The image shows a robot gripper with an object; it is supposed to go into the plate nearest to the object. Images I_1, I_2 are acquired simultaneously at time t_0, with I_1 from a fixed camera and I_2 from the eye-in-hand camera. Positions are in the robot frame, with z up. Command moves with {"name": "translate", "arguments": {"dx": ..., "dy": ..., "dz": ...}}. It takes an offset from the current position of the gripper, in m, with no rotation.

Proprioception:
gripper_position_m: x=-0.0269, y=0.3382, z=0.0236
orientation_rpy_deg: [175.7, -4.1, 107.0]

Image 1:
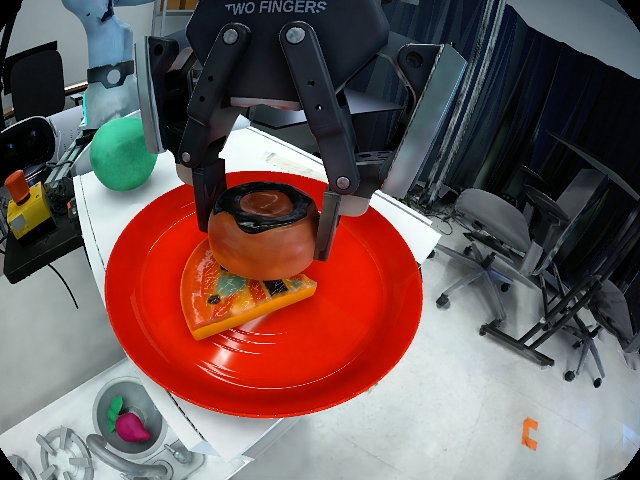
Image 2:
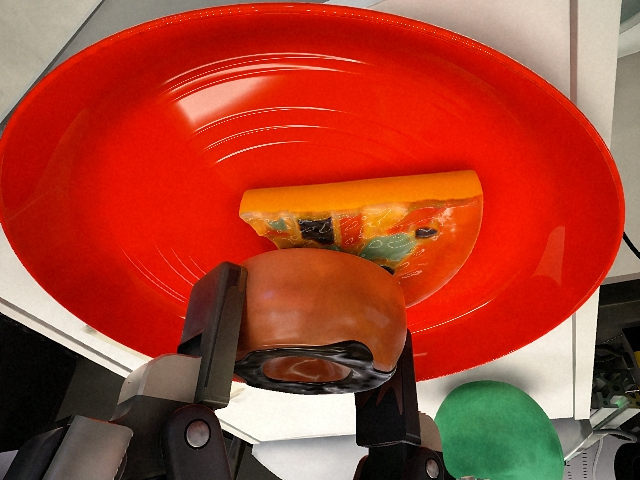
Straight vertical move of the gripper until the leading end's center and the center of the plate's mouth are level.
{"name": "translate", "arguments": {"dx": 0.0000, "dy": 0.0000, "dz": -0.0040}}
